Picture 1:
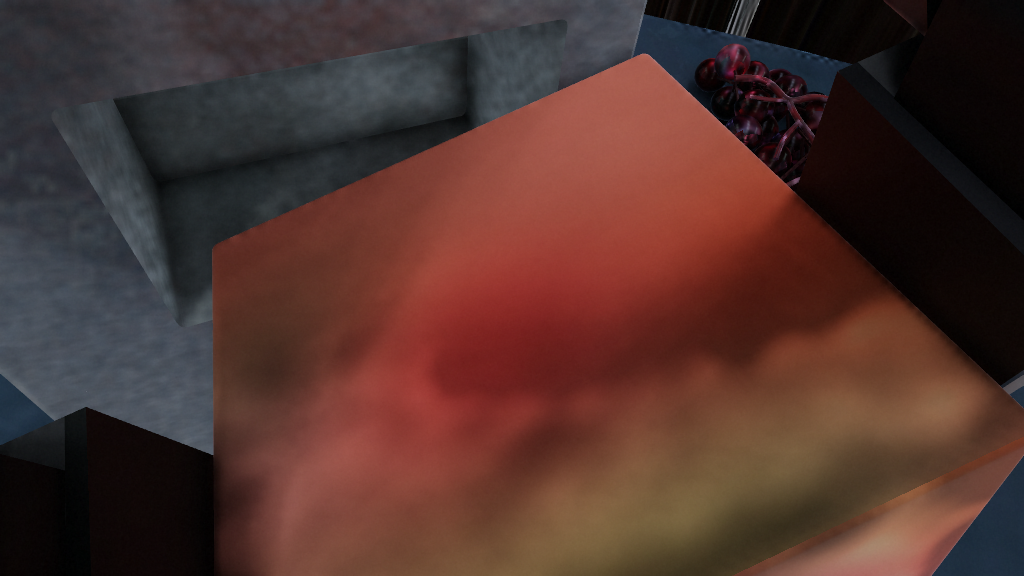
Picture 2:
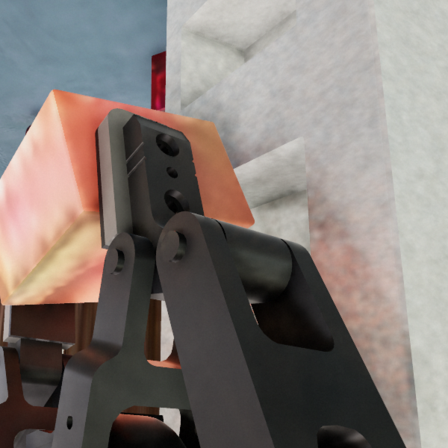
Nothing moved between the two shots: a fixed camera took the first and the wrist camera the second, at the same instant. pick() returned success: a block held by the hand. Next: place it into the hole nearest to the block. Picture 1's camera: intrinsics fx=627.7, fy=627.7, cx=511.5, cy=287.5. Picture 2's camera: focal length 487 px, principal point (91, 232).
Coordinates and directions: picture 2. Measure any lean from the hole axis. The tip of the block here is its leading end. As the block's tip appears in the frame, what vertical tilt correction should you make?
Tip tilted down

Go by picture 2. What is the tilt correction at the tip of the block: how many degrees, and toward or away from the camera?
9° toward the camera

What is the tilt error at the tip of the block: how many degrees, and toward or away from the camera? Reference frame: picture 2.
9° away from the camera

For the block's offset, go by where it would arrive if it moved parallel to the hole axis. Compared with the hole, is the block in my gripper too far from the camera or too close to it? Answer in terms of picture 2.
It's too far from the camera.

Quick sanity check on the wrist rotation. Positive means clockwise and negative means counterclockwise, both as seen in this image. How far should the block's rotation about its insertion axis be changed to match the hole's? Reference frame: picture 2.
17°

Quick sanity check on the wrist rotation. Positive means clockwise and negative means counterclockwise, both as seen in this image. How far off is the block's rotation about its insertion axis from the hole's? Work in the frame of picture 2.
-17°

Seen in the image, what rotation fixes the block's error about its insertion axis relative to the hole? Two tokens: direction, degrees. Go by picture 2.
clockwise 17
